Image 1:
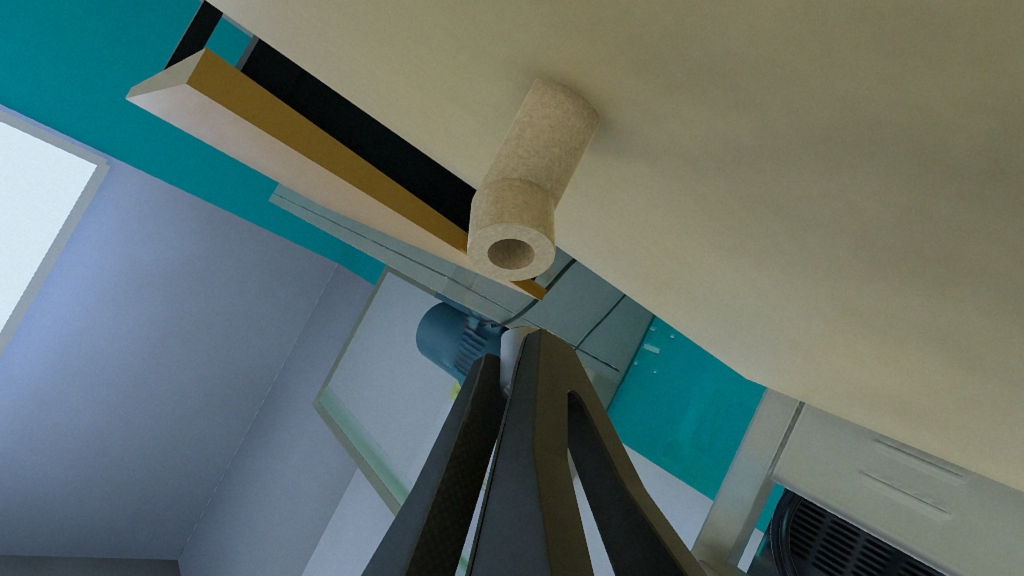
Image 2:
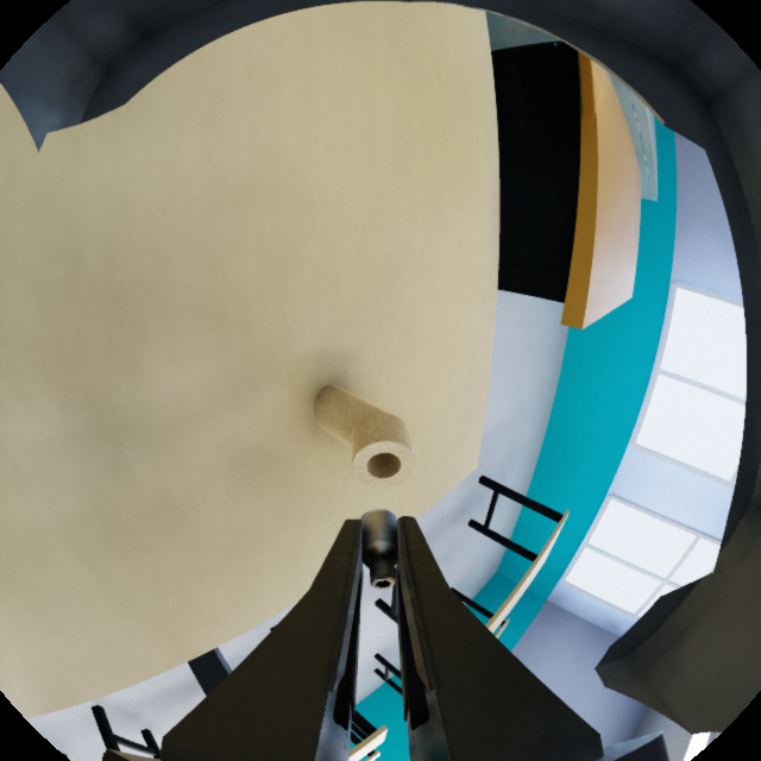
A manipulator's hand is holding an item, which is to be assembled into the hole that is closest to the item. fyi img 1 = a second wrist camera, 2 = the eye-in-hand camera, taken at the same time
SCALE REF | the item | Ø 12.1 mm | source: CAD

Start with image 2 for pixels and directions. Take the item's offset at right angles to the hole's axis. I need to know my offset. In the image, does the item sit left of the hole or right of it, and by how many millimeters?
Left of it, 3.8 mm

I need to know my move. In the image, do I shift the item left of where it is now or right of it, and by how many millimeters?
Right of it, 3.8 mm

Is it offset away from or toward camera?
Toward

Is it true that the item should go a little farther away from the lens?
Yes
